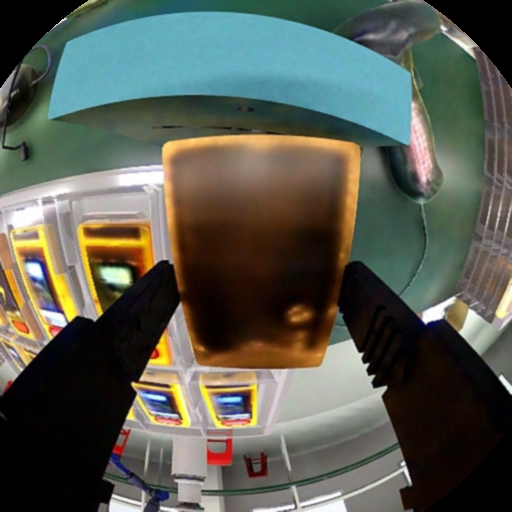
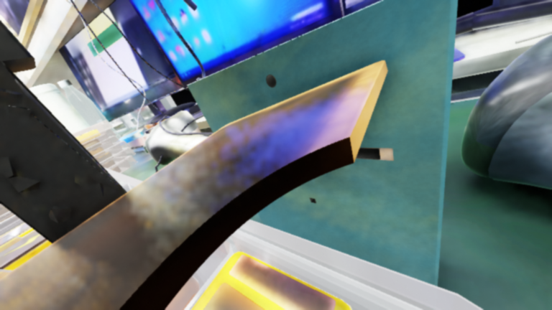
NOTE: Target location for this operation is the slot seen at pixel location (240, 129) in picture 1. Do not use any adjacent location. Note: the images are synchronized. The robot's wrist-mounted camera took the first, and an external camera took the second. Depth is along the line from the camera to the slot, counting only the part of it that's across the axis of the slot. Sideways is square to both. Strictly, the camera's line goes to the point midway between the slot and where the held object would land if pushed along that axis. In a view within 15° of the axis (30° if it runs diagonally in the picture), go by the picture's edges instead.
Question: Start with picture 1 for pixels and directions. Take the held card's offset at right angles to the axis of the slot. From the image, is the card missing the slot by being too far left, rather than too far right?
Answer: No
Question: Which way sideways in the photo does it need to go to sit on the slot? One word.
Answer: left
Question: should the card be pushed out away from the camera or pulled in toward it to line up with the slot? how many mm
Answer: pushed out away from the camera, 18.7 mm
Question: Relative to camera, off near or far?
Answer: Near
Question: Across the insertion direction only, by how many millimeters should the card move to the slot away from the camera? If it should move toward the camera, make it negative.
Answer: +18.7 mm
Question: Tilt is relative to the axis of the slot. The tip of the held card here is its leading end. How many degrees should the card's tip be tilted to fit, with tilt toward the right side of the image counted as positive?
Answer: 6°
